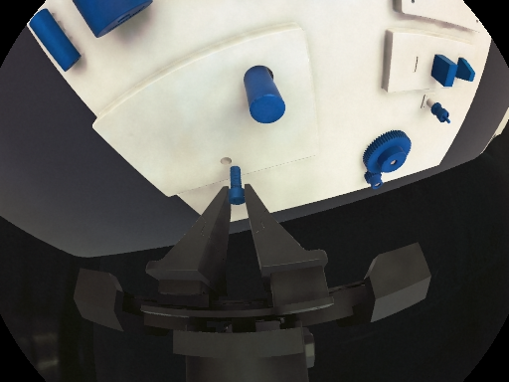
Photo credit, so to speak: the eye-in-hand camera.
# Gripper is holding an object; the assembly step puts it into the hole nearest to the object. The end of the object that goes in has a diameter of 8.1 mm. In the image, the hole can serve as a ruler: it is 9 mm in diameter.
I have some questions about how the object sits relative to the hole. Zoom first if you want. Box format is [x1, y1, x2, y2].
[180, 120, 280, 220]
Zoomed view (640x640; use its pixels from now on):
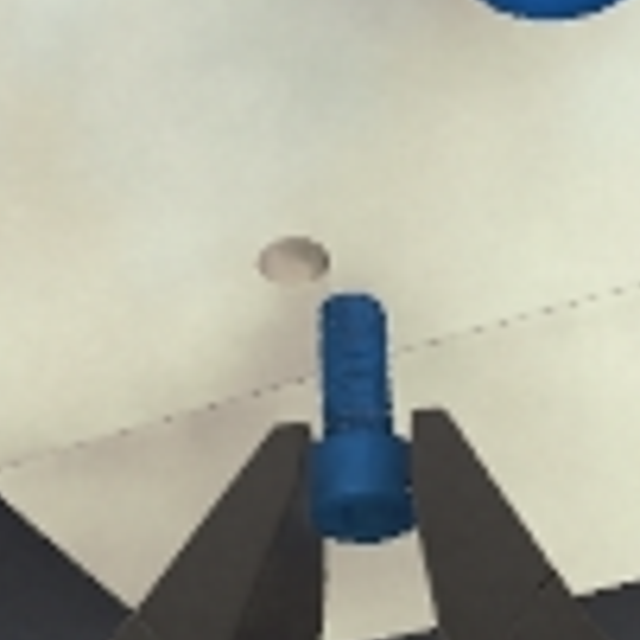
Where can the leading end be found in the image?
[352, 310]
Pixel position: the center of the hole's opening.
[293, 264]
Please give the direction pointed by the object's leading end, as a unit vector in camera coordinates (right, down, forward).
[-0.11, -0.86, 0.50]
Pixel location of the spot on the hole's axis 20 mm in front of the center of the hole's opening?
[297, 391]
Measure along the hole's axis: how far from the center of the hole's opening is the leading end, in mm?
10.3 mm
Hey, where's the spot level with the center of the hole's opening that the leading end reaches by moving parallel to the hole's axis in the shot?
[348, 247]
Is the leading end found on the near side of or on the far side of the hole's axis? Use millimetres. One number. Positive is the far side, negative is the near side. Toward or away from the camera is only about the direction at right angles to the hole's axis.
-2.4
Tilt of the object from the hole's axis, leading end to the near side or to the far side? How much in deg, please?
3.3° to the near side
